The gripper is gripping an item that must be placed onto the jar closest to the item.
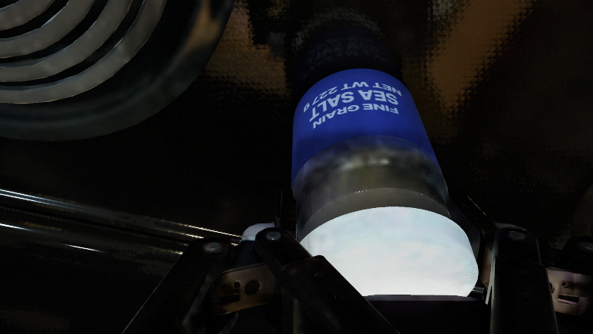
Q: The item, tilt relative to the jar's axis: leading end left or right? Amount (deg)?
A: Right, 0.6°
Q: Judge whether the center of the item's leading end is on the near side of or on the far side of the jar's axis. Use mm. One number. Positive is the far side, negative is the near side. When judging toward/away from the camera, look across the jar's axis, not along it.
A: +5
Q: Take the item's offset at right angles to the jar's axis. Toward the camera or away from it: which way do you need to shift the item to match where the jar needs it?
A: Toward
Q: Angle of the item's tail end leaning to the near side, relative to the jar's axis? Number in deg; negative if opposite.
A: -3.2
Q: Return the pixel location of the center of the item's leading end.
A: [378, 261]
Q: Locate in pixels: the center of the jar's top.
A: [374, 243]
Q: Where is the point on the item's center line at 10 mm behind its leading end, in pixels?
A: [382, 286]
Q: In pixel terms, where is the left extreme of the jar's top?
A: [299, 255]
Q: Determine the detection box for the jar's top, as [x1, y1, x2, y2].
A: [298, 189, 453, 285]
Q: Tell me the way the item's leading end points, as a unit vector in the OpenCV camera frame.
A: [-0.01, -0.70, 0.72]
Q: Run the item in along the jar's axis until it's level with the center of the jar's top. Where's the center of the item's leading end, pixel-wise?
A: [376, 250]
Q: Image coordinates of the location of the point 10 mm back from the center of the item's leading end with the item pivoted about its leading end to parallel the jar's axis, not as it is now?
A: [383, 285]
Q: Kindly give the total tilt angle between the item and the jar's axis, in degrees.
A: 3.2°
